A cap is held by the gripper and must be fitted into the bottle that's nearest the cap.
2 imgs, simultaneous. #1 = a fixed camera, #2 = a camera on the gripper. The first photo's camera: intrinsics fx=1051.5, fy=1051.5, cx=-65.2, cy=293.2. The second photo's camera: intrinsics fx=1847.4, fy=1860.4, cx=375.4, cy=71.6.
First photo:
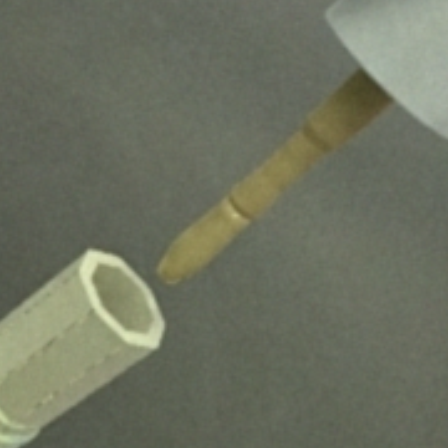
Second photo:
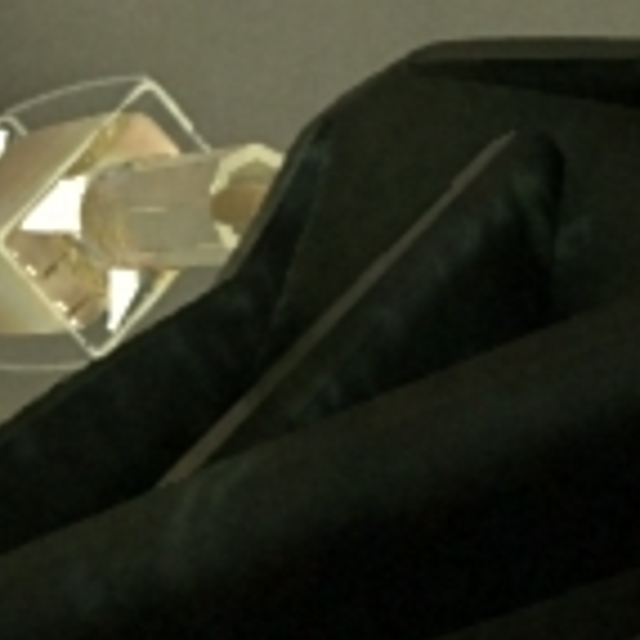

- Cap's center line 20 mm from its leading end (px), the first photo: [323, 133]
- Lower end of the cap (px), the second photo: [216, 202]
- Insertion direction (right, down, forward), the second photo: [-0.59, 0.11, 0.80]
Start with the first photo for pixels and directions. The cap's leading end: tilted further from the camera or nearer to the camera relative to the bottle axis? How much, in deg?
Nearer, 3.6°
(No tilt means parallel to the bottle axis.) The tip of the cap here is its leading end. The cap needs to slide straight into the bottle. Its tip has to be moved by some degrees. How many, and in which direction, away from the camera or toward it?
3.6 degrees, away from the camera.
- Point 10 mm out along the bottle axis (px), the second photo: [316, 195]
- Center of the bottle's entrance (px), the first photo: [122, 298]
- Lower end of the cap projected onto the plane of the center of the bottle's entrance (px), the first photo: [149, 286]
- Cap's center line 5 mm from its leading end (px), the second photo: [242, 204]
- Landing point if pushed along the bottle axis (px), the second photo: [205, 203]
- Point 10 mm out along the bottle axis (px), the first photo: [202, 238]
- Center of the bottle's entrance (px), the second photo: [258, 201]
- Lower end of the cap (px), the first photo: [164, 275]
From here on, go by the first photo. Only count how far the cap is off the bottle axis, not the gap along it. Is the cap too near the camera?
No
